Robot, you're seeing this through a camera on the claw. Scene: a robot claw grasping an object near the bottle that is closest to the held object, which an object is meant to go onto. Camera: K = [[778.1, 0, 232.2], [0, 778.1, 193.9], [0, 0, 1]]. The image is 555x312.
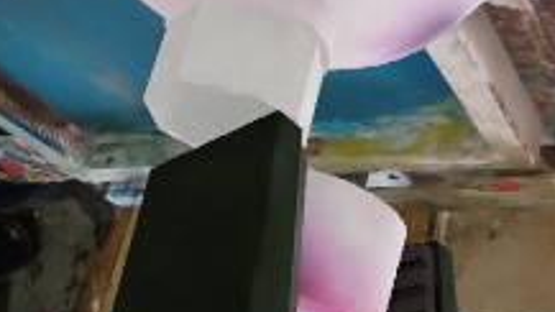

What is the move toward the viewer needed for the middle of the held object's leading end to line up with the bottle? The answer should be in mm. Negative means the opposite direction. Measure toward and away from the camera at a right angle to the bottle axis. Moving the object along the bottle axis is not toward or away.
+11.0
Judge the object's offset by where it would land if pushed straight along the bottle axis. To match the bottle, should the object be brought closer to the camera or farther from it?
Closer
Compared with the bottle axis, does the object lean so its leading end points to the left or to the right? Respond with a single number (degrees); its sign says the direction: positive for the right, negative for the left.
+5
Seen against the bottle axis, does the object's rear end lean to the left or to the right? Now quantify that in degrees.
5° left
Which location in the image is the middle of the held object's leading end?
[315, 209]
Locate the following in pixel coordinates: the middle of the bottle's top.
[224, 125]
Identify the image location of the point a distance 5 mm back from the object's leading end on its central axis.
[305, 241]
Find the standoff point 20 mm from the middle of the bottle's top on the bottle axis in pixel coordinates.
[184, 265]
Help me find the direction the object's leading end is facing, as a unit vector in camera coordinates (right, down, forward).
[0.32, -0.88, 0.34]
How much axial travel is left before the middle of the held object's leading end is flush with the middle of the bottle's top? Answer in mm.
4.2 mm
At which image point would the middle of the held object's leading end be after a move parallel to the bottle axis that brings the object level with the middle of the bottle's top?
[321, 183]
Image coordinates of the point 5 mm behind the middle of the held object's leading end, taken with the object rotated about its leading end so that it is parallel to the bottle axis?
[308, 241]
